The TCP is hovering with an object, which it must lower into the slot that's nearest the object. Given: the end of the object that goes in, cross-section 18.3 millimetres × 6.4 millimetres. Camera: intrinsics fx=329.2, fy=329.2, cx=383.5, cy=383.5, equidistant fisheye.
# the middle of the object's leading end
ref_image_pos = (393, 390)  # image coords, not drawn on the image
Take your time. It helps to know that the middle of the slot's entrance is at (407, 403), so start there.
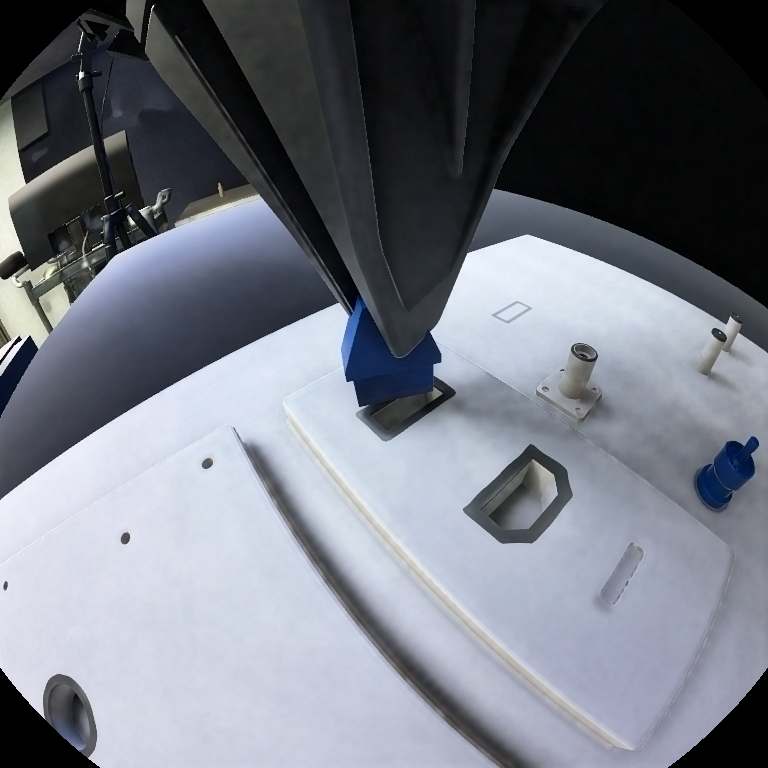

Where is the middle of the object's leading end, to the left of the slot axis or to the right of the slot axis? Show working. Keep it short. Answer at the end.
Lower end at (393, 390), slot at (407, 403)
Gap along the axis ≈ 4.7 mm
Pushed straight in, it lands at (395, 403)
Its miss has a component of 12.9 px left
Scale that way ≈ 3.94 px/mm
Offset = 12.9 / 3.94 = 3.3 mm
So: Left
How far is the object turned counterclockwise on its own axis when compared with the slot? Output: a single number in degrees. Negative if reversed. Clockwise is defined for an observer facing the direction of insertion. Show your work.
Across its lower end, its midline runs from (357, 397) to (429, 382)
Matched to the slot, that would run from (363, 408) to (421, 373)
So it's rolled about 26° clockwise
So: -26
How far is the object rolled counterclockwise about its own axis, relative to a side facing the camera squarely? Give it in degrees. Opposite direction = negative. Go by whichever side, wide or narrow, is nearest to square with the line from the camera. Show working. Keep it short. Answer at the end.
Across its lower end, its midline runs from (357, 397) to (429, 382)
Square to the camera, that would run from (356, 394) to (431, 386)
So it's rolled about 8° counterclockwise
So: +8
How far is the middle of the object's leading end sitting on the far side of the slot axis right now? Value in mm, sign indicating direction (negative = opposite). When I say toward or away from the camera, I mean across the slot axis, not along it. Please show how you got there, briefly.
Lower end at (393, 390), slot at (407, 403)
Gap along the axis ≈ 4.7 mm
Pushed straight in, it lands at (395, 403)
Its miss has a component of 0.4 px to the far side
Scale that way ≈ 2.82 px/mm
Offset = 0.4 / 2.82 = 0.1 mm
So: +0.1
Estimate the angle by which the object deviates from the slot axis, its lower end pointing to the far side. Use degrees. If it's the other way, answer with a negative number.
0
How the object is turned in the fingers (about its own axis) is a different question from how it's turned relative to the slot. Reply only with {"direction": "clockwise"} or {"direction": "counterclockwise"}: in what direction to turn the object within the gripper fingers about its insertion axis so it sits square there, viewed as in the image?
{"direction": "counterclockwise"}
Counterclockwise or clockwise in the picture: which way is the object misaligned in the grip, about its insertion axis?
clockwise
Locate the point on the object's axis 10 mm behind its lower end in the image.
(390, 358)
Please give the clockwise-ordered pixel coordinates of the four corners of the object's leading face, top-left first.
(355, 389), (426, 374), (433, 391), (358, 407)
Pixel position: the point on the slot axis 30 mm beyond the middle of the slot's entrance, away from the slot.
(402, 295)
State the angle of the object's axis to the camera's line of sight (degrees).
46°
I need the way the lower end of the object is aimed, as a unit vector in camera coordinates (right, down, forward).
[0.10, 0.73, 0.67]
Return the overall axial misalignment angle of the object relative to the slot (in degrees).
1°
